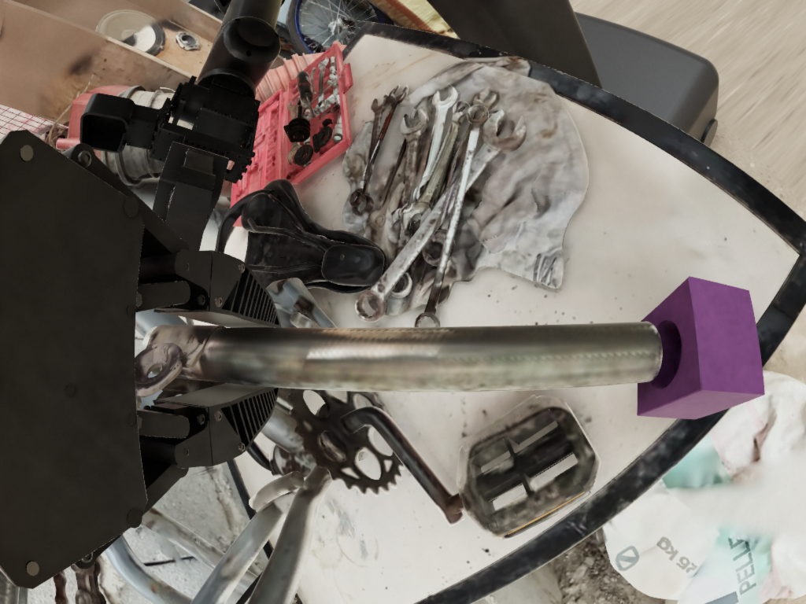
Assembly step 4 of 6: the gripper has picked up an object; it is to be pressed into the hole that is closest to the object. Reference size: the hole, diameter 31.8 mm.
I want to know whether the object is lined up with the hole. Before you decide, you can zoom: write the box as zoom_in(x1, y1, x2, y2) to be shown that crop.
zoom_in(400, 150, 720, 470)
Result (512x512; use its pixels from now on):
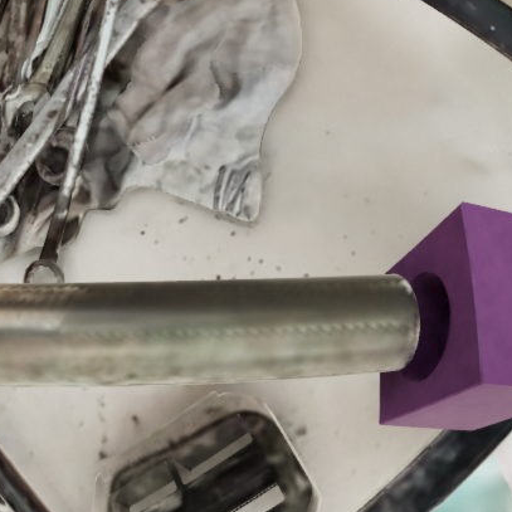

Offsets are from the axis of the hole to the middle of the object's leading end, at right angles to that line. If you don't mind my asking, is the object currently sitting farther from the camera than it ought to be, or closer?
farther

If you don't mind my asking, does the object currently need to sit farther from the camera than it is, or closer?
closer

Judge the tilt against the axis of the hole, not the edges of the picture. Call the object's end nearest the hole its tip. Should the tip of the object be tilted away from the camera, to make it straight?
No

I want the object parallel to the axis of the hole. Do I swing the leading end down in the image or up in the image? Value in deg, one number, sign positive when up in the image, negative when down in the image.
-9.4

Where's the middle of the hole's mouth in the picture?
[420, 326]

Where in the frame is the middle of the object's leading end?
[396, 322]

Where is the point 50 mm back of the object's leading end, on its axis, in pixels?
[236, 331]

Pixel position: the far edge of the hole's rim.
[395, 323]

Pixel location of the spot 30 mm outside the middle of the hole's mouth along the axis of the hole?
[331, 314]

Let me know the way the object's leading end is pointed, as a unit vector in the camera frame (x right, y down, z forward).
[0.99, -0.02, -0.12]

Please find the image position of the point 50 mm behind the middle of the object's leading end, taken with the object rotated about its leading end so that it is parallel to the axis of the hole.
[237, 300]

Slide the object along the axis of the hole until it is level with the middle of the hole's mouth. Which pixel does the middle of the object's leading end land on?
[417, 325]
